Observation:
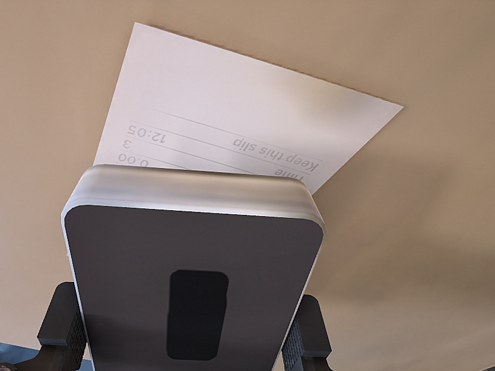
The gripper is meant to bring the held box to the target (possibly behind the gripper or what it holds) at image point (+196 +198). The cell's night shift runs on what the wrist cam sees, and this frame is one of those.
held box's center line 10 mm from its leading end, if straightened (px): (186, 316)
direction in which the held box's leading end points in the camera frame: [0.00, -0.61, 0.79]
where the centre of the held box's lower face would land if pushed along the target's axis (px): (194, 209)
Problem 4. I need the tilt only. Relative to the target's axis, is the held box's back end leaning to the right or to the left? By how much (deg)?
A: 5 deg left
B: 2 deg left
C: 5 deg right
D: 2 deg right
D
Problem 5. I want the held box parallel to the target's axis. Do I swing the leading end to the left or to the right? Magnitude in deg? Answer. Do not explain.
right, 2 deg
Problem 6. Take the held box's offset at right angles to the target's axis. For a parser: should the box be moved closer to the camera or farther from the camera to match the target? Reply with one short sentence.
It should be moved closer to the camera.
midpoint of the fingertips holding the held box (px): (187, 313)
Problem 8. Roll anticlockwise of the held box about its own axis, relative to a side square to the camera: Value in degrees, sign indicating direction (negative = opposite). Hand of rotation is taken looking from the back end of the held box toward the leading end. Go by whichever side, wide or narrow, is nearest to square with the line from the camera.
-2
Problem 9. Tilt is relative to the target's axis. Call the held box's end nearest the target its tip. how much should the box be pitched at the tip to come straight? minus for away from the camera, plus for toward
+9°
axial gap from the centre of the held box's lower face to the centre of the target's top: 38.6 mm
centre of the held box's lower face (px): (188, 289)
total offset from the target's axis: 6.0 mm
